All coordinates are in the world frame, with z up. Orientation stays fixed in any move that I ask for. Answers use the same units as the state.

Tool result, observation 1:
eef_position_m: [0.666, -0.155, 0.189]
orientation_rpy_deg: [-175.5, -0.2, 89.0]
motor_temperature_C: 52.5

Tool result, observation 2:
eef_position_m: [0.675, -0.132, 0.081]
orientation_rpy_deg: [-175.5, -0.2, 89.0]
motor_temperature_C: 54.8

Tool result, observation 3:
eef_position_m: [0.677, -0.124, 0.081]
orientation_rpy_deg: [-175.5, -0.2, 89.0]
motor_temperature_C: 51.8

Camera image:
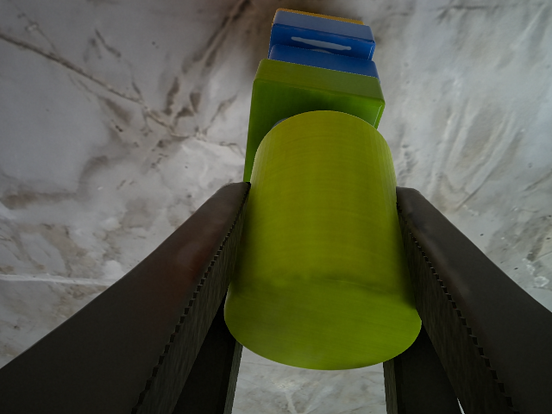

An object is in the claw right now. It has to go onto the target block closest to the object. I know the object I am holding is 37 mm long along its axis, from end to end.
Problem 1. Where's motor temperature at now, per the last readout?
51.8 C
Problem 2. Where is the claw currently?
[0.677, -0.124, 0.081]
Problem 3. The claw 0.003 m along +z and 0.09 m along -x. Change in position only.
[-0.090, 0.000, 0.003]
